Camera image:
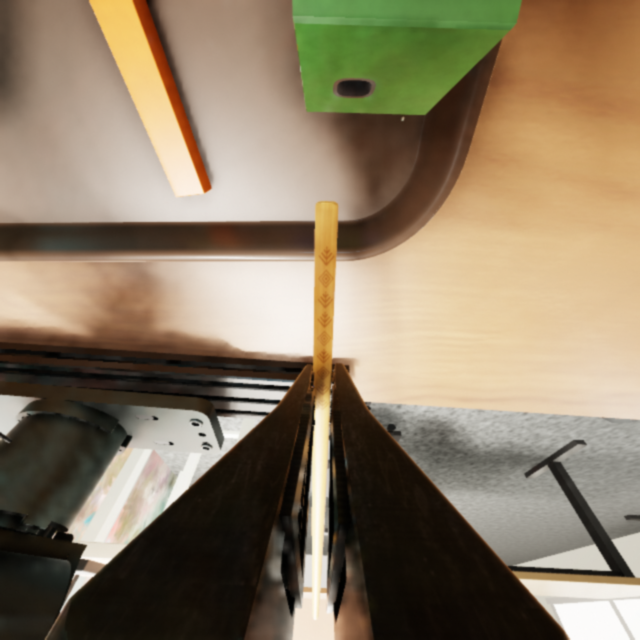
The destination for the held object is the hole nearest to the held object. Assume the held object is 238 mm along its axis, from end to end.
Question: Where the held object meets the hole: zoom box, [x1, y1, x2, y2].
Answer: [160, 0, 460, 300]
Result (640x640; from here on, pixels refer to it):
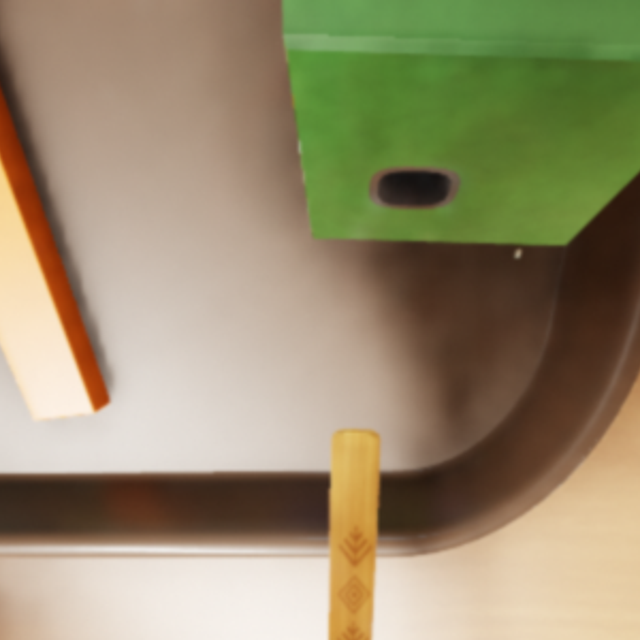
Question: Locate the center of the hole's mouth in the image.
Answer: [413, 189]
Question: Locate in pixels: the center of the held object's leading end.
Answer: [356, 430]
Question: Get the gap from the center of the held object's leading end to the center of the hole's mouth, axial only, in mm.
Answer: 23
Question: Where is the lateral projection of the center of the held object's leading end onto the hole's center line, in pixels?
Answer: [399, 427]
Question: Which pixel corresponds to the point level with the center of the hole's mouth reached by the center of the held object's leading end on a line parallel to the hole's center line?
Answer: [363, 223]
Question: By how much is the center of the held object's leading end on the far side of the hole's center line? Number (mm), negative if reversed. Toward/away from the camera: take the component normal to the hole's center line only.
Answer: +9
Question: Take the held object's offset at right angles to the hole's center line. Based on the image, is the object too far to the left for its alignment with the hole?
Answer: Yes
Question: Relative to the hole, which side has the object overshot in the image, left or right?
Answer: Left
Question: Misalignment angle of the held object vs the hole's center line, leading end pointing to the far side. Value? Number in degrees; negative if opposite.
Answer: +1
